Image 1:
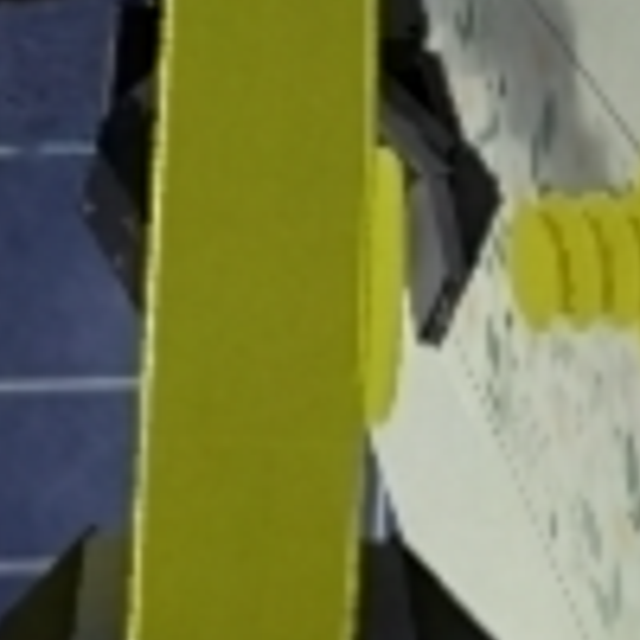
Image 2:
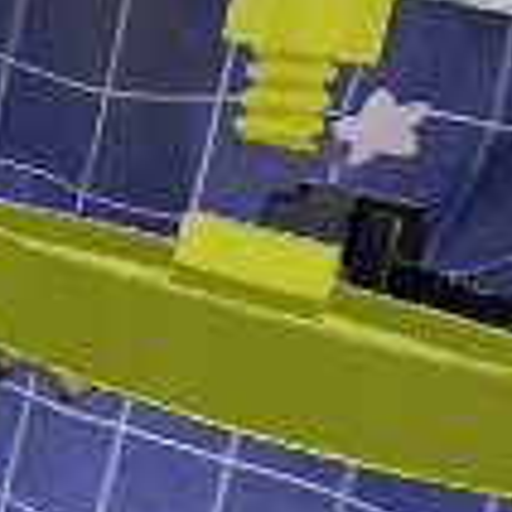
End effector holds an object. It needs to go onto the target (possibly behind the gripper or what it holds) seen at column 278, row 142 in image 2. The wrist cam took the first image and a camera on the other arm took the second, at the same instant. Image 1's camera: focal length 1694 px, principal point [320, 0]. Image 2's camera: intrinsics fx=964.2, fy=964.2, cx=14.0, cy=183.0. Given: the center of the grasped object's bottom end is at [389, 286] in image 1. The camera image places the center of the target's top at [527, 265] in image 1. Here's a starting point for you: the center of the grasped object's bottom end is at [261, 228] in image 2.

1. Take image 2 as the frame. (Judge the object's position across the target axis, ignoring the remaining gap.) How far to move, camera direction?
5.7 mm toward the camera.

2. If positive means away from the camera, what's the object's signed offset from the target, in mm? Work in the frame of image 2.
+5.7 mm

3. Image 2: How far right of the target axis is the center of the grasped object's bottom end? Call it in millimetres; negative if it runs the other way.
1.0

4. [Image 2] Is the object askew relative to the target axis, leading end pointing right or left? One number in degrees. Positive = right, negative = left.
1.1

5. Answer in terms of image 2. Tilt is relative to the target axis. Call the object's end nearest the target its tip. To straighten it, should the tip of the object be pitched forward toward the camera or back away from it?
The tip should be pitched forward toward the camera.

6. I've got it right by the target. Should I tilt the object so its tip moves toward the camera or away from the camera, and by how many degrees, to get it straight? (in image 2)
Tip toward the camera, 7.9°
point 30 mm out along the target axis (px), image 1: [341, 270]
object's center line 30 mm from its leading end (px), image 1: [191, 277]
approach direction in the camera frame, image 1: [0.98, 0.01, 0.20]
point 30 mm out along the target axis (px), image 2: [251, 253]
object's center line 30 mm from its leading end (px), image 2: [233, 336]
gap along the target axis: 23.7 mm
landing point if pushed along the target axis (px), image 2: [282, 141]
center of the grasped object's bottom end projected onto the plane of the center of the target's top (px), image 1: [538, 282]

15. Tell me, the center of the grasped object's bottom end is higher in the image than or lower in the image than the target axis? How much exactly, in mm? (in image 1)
lower, 2.6 mm

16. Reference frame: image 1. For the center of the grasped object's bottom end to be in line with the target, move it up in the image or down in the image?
up
